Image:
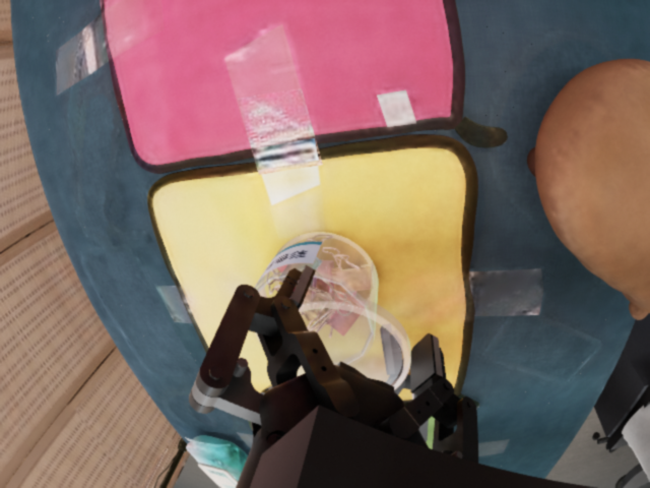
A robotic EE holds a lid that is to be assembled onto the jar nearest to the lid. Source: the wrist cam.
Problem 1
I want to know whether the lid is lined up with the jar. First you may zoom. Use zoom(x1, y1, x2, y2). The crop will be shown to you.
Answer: zoom(140, 118, 510, 488)
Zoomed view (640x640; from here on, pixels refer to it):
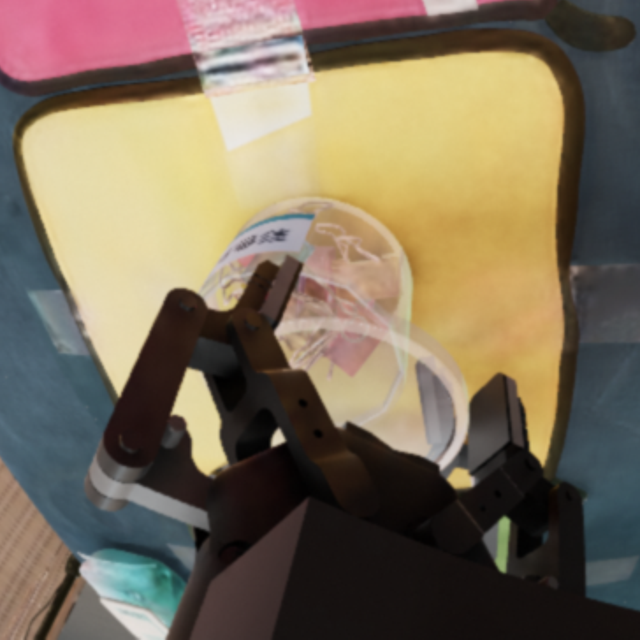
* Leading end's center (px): [341, 403]
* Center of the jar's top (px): [291, 362]
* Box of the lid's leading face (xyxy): [222, 302, 467, 479]
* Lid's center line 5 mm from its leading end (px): [339, 412]
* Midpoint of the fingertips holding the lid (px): [394, 327]
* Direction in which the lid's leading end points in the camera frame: [0.18, -0.44, 0.88]
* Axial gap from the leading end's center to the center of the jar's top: 12.7 mm
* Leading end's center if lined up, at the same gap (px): [284, 383]
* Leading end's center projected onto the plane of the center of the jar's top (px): [346, 382]
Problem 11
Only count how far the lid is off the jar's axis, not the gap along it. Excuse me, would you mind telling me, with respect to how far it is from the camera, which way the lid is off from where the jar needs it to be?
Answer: Too far from the camera
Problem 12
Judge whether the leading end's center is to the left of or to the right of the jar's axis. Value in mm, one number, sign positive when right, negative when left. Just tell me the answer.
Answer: 23.8
